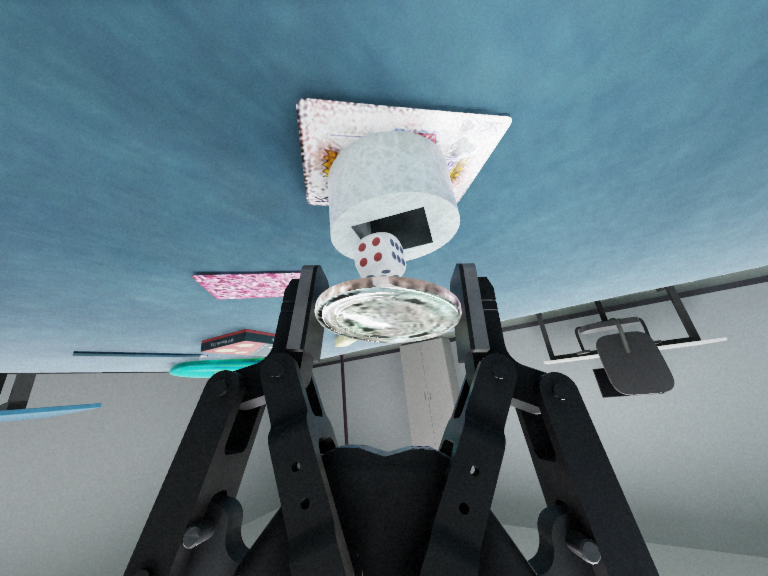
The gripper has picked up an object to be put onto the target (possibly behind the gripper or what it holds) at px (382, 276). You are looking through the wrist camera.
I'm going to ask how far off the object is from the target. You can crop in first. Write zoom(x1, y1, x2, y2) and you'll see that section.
zoom(270, 170, 470, 370)
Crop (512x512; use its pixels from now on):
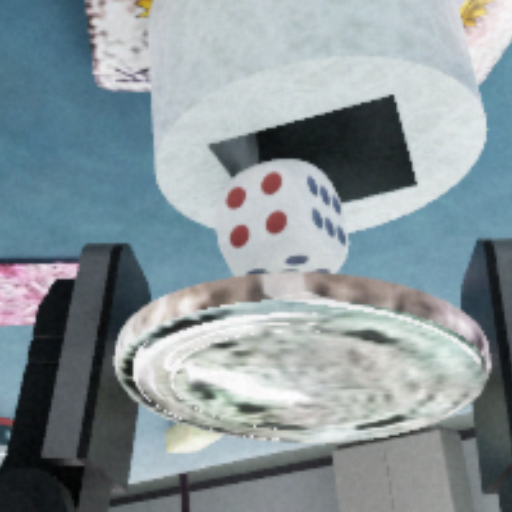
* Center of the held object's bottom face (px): (301, 366)
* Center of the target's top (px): (288, 273)
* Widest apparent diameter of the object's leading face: 372 px
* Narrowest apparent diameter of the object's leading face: 153 px
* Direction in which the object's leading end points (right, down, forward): [0.02, -0.88, 0.48]
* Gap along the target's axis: 16 mm
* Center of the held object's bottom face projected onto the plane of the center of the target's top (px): (291, 279)
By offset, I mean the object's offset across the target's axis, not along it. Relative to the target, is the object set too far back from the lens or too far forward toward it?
Too far back from the lens, 3 mm.
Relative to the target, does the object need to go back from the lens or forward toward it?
Forward toward the lens, 3 mm.
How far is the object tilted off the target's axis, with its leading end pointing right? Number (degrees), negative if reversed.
7
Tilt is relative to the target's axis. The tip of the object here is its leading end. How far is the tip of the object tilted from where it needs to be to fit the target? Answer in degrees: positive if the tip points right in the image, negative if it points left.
+7°
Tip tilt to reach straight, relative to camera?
9° toward the camera.
